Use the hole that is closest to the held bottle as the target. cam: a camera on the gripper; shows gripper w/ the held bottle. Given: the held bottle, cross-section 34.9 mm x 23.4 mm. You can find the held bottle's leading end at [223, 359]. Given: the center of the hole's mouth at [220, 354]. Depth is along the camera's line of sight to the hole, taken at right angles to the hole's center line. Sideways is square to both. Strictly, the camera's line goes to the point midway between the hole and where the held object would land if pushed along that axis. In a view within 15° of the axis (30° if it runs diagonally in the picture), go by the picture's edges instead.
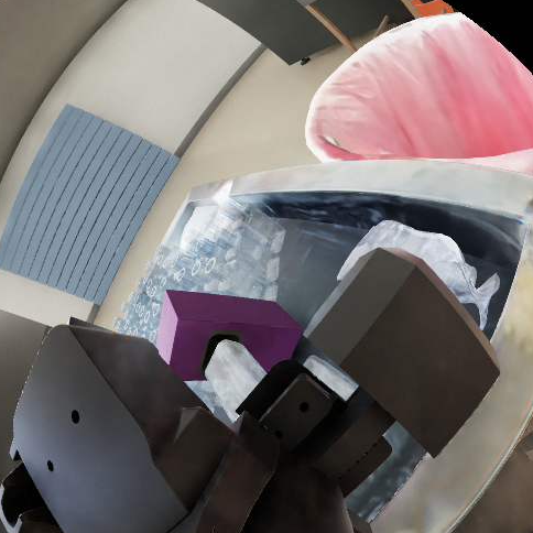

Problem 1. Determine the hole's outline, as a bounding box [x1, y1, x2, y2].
[202, 334, 239, 373]

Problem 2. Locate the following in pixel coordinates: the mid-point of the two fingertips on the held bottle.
[269, 422]

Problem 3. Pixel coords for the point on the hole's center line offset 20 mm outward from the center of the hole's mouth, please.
[229, 370]

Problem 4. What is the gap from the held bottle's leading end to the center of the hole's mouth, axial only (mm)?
3.1 mm

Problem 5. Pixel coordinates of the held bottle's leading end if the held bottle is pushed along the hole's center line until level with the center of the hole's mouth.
[221, 357]

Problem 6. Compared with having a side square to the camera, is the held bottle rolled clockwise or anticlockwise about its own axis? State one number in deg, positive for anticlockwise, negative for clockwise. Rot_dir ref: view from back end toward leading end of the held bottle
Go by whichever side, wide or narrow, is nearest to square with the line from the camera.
+35

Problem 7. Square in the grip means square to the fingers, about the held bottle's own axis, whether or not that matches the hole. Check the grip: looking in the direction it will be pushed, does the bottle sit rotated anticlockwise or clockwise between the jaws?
It sits rotated anticlockwise between the jaws.

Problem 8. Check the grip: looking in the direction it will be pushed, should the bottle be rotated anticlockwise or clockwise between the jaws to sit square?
It should be rotated clockwise between the jaws.

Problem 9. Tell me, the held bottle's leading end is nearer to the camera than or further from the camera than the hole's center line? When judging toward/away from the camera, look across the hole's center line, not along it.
Further

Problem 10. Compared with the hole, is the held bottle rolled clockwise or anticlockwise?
Clockwise

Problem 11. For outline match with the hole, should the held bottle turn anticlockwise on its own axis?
Yes
